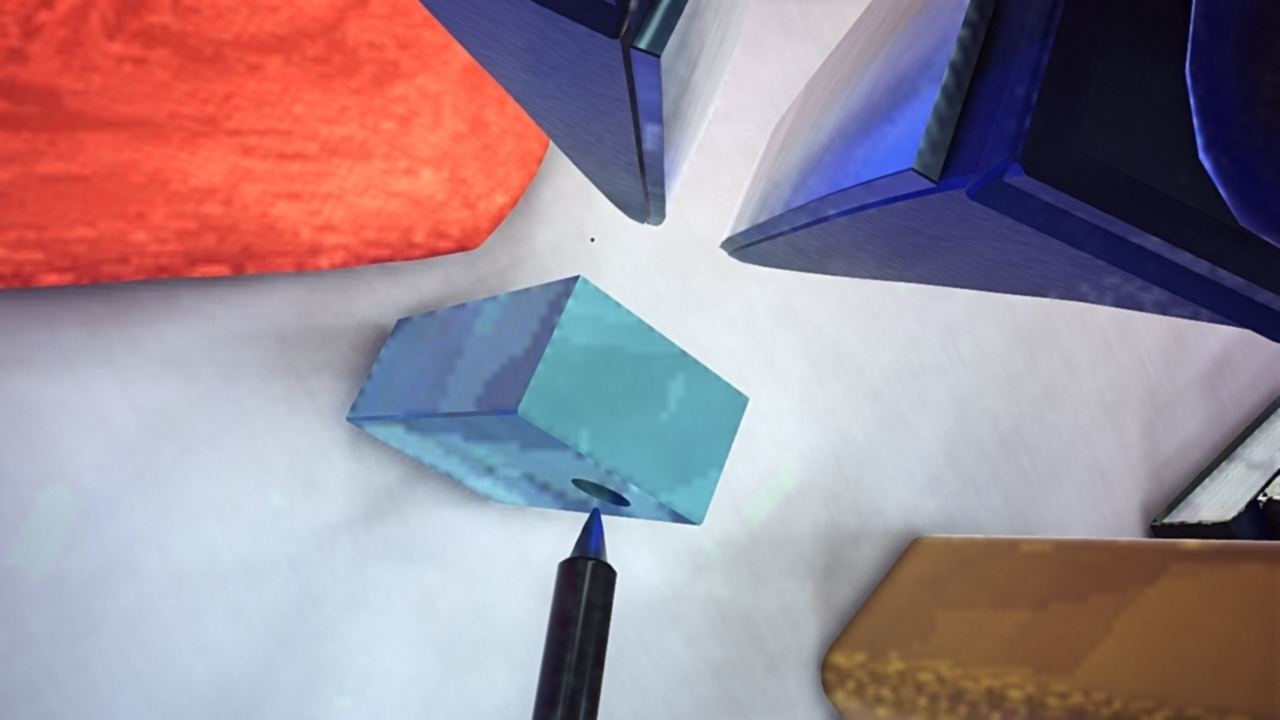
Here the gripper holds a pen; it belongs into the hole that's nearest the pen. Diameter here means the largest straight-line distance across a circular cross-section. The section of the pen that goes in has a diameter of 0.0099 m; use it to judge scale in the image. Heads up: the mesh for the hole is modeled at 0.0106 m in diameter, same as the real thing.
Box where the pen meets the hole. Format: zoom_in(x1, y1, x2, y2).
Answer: zoom_in(410, 380, 750, 720)
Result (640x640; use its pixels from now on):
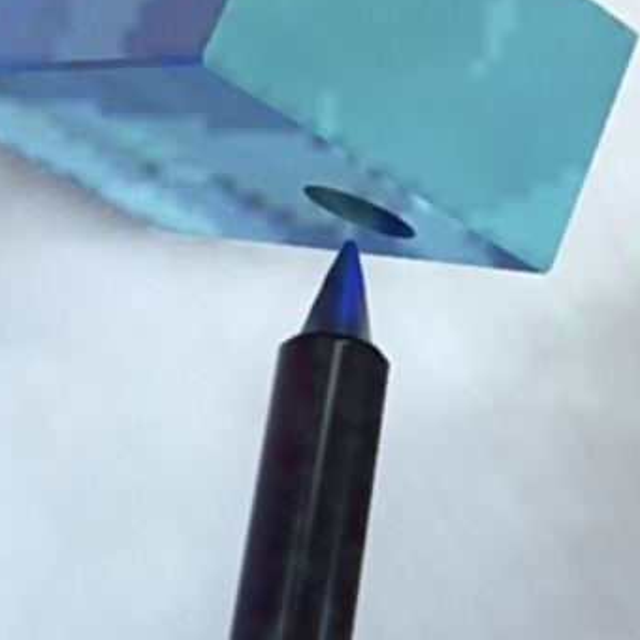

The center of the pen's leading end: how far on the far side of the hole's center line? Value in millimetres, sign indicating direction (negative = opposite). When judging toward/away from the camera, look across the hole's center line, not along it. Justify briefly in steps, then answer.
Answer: Leading end at x=350, y=242, hole at x=359, y=212
Gap along the axis ≈ 1.8 mm
Pushed straight in, it lands at x=358, y=223
Its miss has a component of 11.0 px away from the camera
Scale that way ≈ 2.35 px/mm
Offset = 11.0 / 2.35 = 4.7 mm
Final answer: 4.7

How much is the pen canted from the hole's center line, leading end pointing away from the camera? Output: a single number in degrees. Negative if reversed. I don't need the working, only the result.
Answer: 10

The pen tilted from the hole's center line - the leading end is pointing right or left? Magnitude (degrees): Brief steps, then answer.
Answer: Leading end at x=350, y=242
30 mm back along its center line: x=298, y=586
If it were straight, that would be at x=213, y=568
The difference has a component of 83.7 px right
At about 12.05 px/mm, that's 83.7 / 12.05 = 6.9 mm
Its rear end leans asin(6.9 / 30) = 13° that way, so its leading end points left
Final answer: left, 13°
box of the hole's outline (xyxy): [303, 185, 415, 238]
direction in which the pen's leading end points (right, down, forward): [0.12, -0.86, 0.49]
